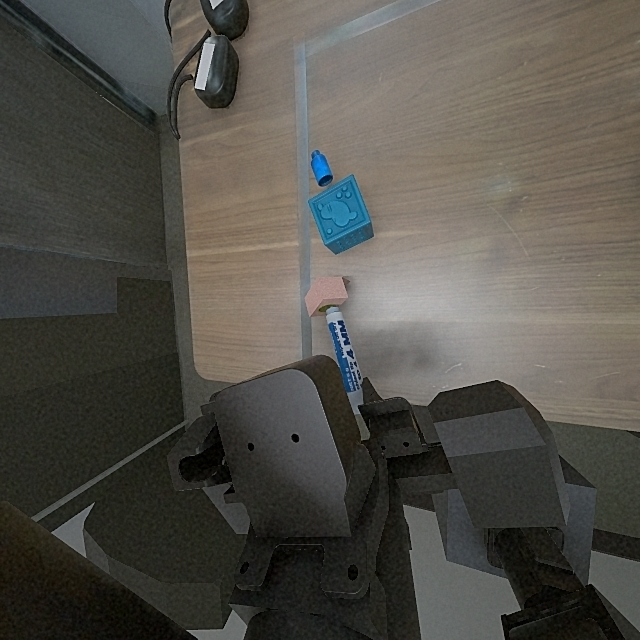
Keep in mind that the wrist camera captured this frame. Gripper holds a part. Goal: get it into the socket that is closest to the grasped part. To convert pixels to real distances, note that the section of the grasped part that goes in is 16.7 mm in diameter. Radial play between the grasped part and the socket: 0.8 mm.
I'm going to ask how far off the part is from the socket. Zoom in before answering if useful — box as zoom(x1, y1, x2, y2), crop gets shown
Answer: zoom(260, 270, 370, 380)
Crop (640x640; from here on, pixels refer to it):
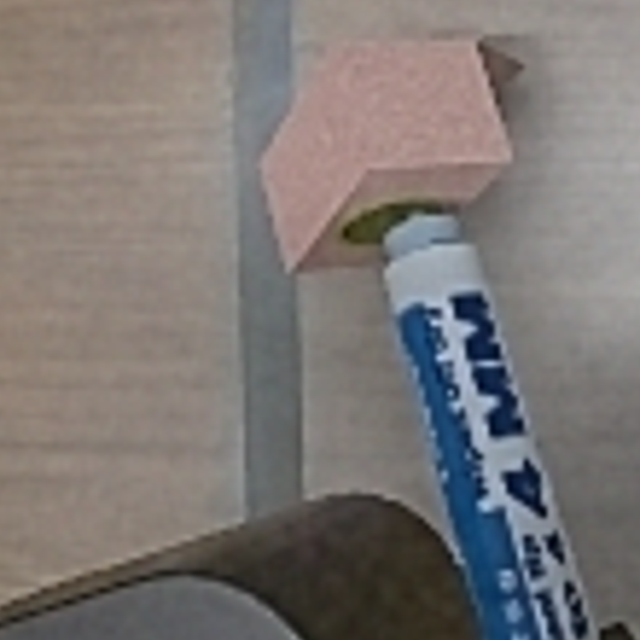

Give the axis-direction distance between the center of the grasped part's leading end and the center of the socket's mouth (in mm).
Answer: 4.3 mm

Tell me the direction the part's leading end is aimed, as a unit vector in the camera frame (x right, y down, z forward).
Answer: [-0.25, -0.92, 0.31]

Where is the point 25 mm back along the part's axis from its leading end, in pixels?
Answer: [453, 343]

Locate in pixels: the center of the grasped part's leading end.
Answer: [415, 212]

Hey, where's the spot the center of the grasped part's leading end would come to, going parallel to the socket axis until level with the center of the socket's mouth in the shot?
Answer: [408, 190]

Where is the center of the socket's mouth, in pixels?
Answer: [389, 223]

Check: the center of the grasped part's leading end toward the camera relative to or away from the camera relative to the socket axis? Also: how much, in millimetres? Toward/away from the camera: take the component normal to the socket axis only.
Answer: Can't tell exactly from this view: probably between 21.0 mm toward and 8.0 mm toward. A closer look or another angle would help.

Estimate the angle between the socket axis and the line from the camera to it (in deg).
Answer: 68.7°
